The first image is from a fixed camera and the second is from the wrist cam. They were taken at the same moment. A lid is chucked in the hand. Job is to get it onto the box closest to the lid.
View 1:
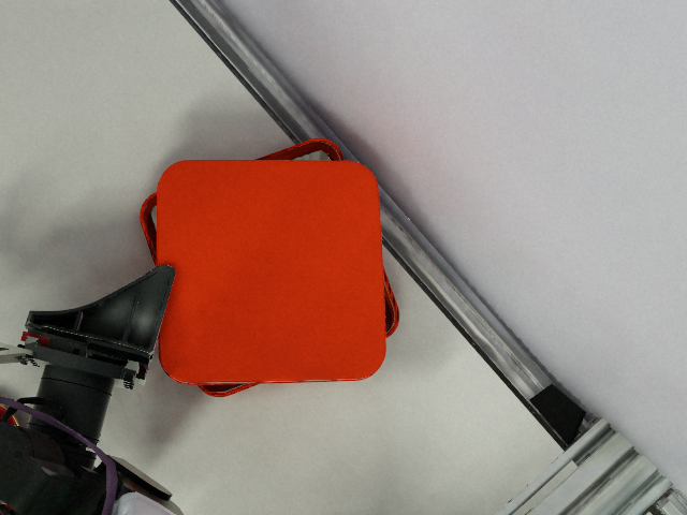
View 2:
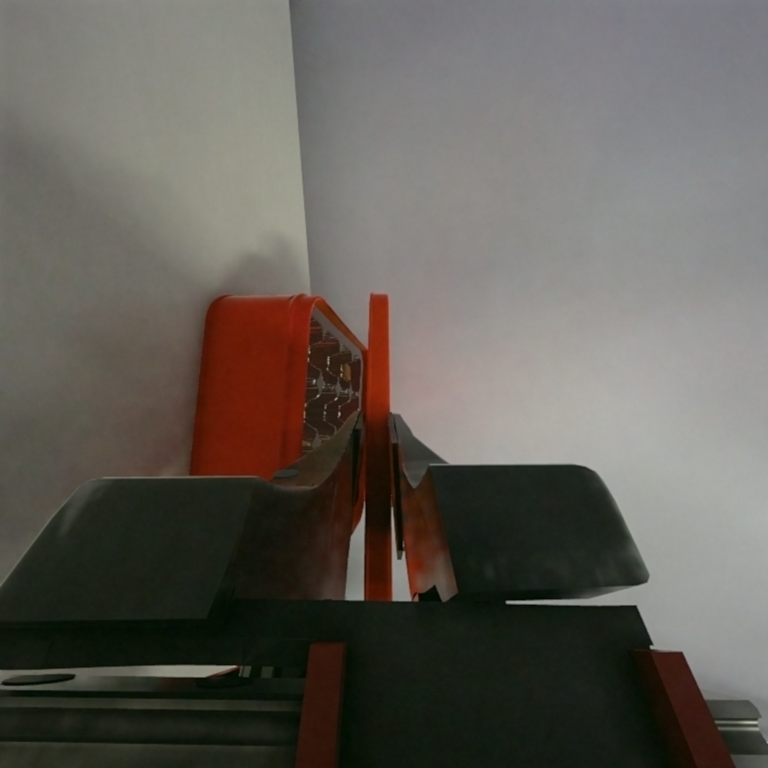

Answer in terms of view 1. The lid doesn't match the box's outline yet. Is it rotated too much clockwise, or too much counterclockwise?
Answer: It's rotated too much clockwise.

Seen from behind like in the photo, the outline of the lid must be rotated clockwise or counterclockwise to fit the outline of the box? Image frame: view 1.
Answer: counterclockwise

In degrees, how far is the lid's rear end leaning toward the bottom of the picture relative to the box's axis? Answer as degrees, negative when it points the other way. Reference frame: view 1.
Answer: -5

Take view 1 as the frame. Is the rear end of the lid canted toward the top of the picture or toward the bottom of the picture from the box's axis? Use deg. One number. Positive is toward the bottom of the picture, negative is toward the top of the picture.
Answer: -5

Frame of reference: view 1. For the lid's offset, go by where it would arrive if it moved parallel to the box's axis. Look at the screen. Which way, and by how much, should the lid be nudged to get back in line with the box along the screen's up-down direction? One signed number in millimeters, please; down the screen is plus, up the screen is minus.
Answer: -7.6 mm
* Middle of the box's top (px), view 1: (269, 264)
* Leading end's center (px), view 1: (271, 270)
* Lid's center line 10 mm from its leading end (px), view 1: (272, 268)
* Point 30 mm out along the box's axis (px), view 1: (270, 260)
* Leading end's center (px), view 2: (374, 451)
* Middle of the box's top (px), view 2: (347, 440)
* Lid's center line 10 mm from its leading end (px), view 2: (387, 451)
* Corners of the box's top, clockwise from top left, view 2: (310, 282), (371, 352), (364, 515), (284, 657)
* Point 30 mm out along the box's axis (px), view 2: (383, 442)
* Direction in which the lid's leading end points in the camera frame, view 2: [-1.00, 0.01, 0.01]
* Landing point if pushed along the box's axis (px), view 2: (345, 449)
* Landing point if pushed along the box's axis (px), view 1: (271, 273)

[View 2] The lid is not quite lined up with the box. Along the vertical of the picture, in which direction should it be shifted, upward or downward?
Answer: Upward

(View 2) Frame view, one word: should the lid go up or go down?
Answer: up
